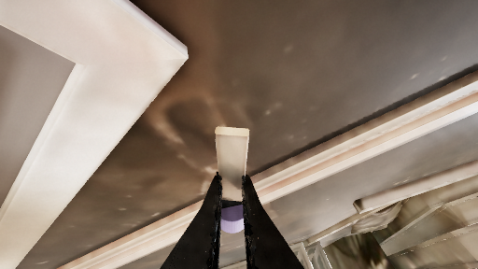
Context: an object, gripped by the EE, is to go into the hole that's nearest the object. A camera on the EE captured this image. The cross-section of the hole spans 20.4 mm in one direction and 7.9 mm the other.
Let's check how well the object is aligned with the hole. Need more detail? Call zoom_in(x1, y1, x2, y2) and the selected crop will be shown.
zoom_in(190, 120, 290, 220)
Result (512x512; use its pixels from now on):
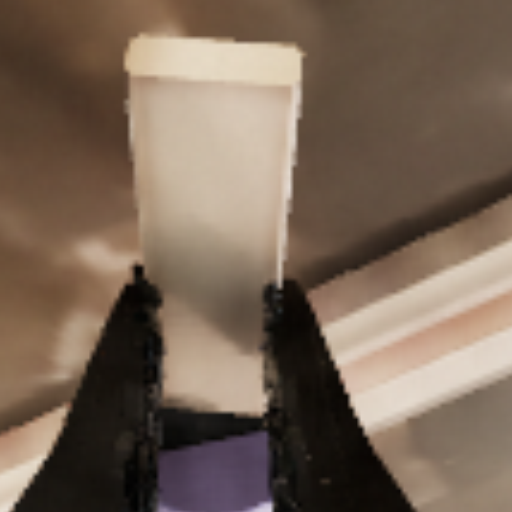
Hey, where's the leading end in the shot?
(213, 394)
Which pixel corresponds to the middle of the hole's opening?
(215, 416)
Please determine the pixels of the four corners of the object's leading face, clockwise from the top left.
(160, 374), (269, 382), (267, 415), (155, 406)
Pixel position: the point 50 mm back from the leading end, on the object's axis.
(213, 225)
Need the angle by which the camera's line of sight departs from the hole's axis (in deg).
23°
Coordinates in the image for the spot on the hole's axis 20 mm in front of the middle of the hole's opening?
(215, 362)
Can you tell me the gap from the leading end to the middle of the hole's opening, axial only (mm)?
8 mm
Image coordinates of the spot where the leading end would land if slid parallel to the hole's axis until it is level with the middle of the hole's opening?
(213, 414)
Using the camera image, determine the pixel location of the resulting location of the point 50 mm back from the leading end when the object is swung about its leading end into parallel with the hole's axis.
(212, 224)
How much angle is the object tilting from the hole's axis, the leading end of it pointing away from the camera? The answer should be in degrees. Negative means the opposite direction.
0
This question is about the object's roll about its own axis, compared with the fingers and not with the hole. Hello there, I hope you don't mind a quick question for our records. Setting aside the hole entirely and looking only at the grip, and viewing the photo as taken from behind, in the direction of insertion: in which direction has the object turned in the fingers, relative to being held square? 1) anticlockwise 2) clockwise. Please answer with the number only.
2
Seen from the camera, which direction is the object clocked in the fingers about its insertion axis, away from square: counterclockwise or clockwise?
clockwise
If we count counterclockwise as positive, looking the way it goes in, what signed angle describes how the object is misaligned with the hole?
-17°
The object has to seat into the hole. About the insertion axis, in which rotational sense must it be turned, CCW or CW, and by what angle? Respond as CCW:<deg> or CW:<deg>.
CCW:17
